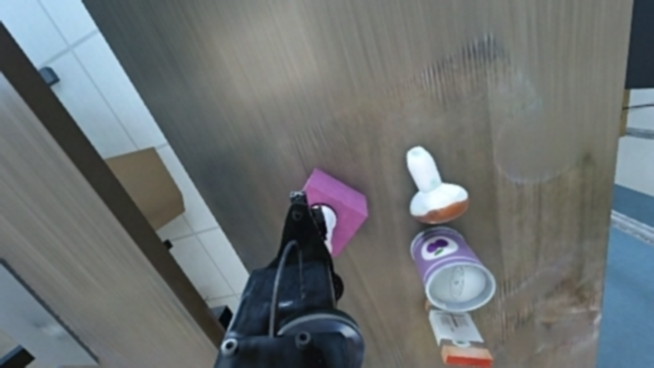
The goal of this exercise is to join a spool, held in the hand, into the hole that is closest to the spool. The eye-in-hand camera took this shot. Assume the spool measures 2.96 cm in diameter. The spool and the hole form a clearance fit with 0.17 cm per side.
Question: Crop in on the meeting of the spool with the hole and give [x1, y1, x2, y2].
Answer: [250, 150, 380, 280]
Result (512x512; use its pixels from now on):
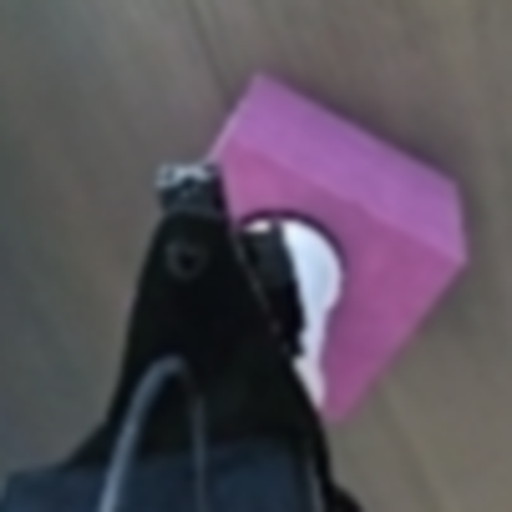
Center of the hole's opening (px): [279, 266]
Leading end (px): [281, 273]
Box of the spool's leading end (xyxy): [223, 219, 340, 324]
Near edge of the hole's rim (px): [294, 211]
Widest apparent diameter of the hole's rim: 130 px
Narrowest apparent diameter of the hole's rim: 110 px
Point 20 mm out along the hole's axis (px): [267, 311]
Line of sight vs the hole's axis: 32°
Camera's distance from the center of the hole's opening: 21.7 cm
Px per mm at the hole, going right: 3.9
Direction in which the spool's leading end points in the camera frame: [0.11, -0.32, 0.94]
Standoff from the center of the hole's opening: 2.8 mm
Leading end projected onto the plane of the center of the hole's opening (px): [283, 267]
